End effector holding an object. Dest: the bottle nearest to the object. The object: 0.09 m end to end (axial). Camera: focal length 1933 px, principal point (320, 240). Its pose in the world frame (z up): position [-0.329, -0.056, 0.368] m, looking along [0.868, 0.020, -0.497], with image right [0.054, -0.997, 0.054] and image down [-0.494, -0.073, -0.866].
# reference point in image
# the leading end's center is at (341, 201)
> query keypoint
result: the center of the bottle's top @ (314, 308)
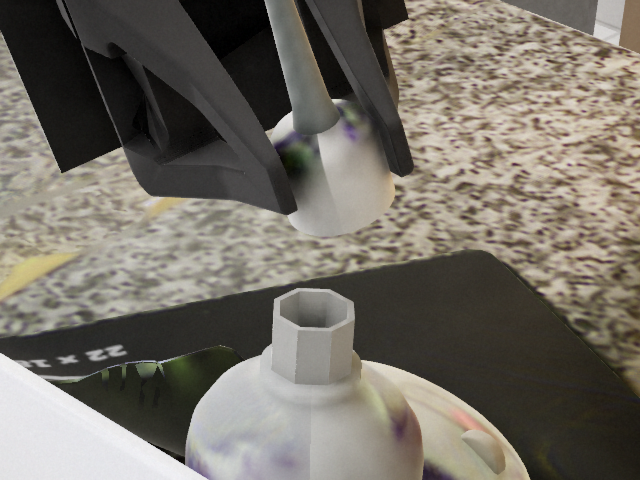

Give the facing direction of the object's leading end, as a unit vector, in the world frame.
[0.13, -0.30, -0.95]

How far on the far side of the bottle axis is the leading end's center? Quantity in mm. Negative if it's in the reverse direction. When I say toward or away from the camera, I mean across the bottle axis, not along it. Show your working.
Leading end at (341, 201), bottle at (314, 308)
Gap along the axis ≈ 27.5 mm
Pushed straight on, it lands at (334, 305)
Its miss has a component of 5.2 px further from the camera
Scale that way ≈ 2.26 px/mm
Offset = 5.2 / 2.26 = 2.3 mm
Answer: 2.3

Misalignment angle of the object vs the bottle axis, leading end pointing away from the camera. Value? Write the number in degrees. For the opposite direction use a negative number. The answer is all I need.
8

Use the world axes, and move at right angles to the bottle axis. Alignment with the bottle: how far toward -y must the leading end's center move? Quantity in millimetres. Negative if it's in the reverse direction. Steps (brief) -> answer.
Move to the right ≈ -4.6 mm, along [0.02, -1.00, 0.00]
Move further from the camera ≈ -2.3 mm, along [1.00, 0.02, 0.00]
y: -4.6 × -1.0 + -2.3 × 0.02 = 4.6 mm
Answer: -4.6

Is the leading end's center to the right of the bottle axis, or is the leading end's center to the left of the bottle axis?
right

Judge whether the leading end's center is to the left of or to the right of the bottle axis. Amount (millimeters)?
4.6 mm right

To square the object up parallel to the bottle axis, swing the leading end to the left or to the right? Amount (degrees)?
17 deg left

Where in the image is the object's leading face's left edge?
(287, 211)

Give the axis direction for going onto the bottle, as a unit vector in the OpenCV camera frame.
[-0.05, 0.87, 0.50]

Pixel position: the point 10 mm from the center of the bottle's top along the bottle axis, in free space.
(316, 271)

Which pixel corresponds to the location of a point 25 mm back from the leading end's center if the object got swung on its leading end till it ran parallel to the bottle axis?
(347, 102)

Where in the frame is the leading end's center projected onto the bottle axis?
(320, 205)

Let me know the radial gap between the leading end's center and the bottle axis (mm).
5.2
